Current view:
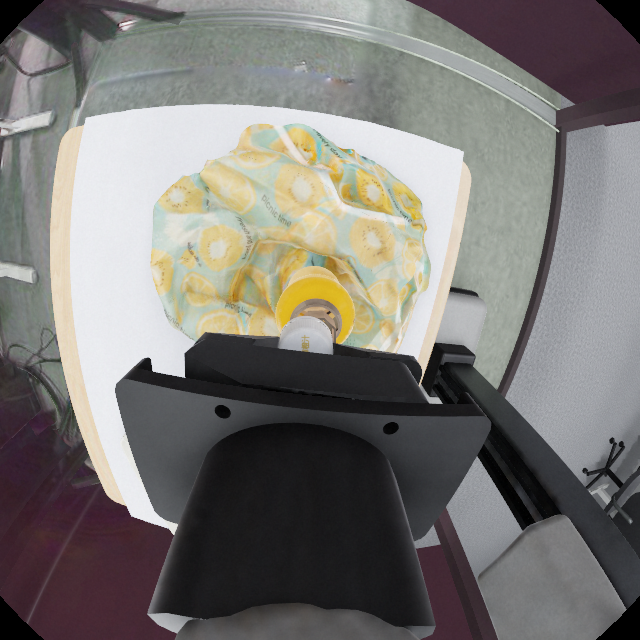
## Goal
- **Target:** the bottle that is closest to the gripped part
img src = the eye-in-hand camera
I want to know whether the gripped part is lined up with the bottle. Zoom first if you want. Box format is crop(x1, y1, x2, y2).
crop(240, 300, 340, 400)
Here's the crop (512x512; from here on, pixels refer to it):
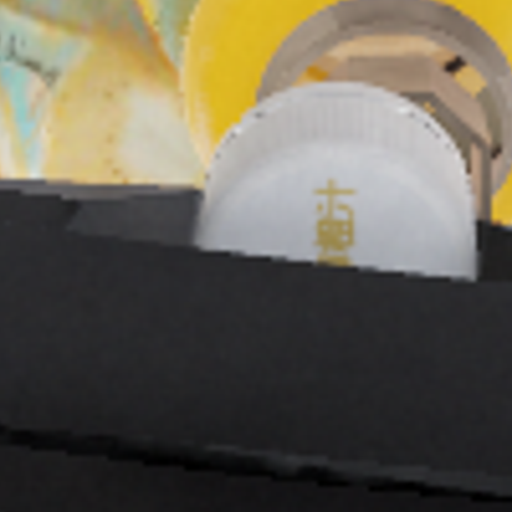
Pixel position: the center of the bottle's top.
(392, 188)
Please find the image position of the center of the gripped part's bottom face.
(336, 207)
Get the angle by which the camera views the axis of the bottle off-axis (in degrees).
22
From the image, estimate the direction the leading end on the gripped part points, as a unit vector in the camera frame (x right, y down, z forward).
[-0.03, -0.34, 0.94]
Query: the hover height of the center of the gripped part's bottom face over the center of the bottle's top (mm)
7.3
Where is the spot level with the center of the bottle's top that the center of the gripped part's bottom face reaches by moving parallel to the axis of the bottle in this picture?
(337, 184)
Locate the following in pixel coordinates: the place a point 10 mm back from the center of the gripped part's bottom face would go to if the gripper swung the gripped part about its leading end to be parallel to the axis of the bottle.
(335, 242)
